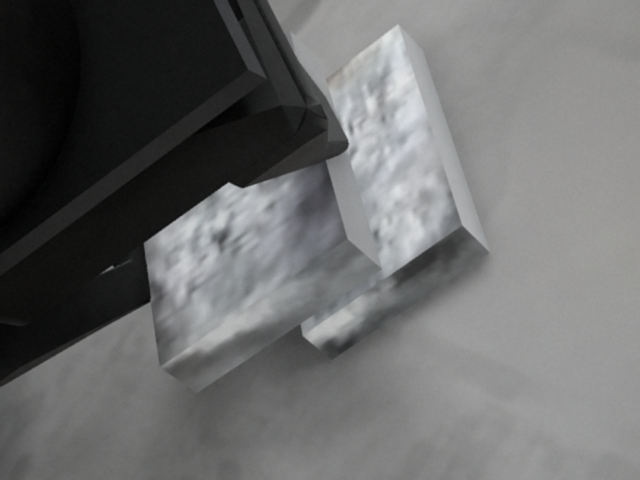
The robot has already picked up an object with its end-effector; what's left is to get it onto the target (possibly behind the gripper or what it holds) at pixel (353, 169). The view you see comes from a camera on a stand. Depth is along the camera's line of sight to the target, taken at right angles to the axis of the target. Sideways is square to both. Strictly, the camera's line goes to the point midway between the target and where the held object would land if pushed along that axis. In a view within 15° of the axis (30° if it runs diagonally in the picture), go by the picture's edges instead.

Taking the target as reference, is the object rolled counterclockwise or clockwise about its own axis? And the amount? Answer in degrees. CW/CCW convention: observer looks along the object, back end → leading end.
0°
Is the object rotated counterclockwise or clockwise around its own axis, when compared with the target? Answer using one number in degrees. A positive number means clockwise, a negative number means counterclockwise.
0
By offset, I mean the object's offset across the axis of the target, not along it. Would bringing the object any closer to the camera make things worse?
No
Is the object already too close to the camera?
No
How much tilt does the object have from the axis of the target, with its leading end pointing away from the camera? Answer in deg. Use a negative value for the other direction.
5
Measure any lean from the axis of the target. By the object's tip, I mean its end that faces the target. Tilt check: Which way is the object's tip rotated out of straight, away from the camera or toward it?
The tip is rotated 5° away from the camera.
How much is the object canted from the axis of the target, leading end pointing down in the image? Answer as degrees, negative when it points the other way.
-1
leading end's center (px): (261, 218)
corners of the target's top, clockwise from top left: (264, 124), (399, 22), (463, 224), (301, 337)
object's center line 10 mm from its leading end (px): (234, 194)
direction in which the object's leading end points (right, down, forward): [0.60, 0.51, 0.62]
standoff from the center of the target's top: 0.78 cm
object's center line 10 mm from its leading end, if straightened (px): (233, 192)
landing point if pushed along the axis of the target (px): (283, 237)
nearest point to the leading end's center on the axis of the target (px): (332, 149)
